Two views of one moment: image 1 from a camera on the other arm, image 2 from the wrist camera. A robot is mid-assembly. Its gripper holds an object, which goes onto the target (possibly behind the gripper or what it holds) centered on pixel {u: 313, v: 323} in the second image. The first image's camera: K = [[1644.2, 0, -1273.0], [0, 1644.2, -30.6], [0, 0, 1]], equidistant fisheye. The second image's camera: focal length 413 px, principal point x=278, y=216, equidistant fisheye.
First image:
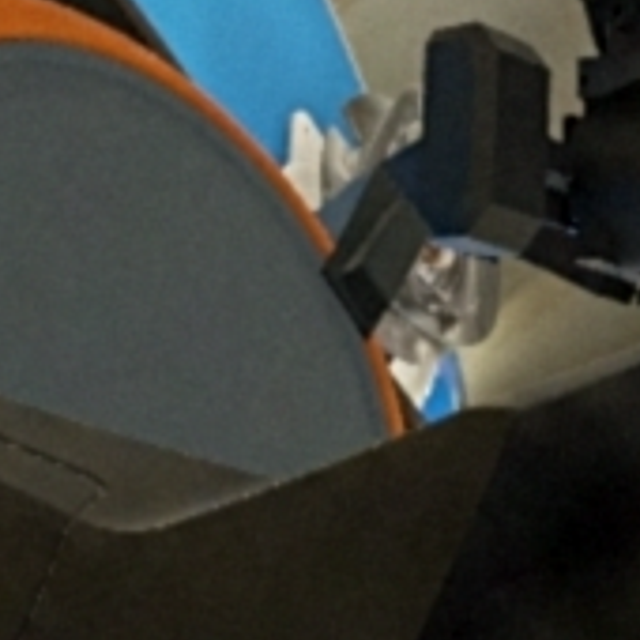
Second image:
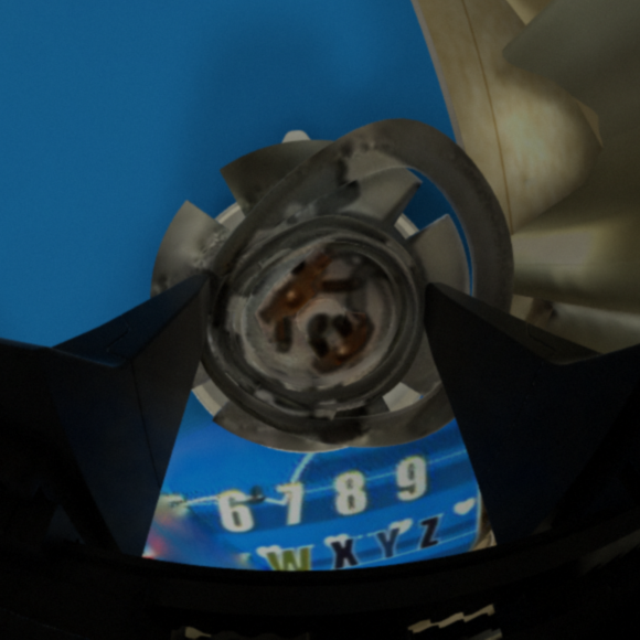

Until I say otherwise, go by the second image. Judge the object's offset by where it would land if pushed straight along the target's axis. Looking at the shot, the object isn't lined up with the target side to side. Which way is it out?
Left

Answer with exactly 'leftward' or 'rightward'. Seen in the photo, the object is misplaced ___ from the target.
leftward

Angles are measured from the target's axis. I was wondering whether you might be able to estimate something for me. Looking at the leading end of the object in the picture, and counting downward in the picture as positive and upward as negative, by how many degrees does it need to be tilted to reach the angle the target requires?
+7°

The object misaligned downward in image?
No
